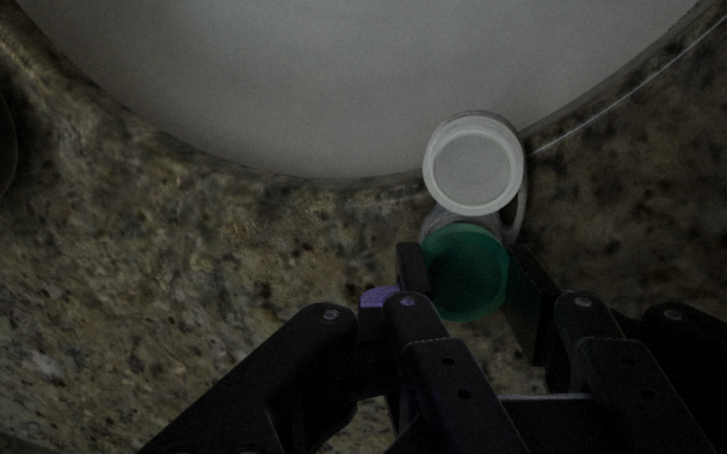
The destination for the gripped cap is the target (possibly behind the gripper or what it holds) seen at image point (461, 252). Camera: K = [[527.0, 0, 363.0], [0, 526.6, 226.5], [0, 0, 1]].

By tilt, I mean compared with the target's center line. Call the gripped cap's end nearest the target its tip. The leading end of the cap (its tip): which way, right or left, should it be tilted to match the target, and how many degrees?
Right, 15°

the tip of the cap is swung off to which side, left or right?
left

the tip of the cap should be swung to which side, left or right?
right

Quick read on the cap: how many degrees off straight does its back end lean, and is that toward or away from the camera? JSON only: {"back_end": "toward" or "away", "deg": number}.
{"back_end": "toward", "deg": 11}

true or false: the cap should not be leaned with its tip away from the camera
true
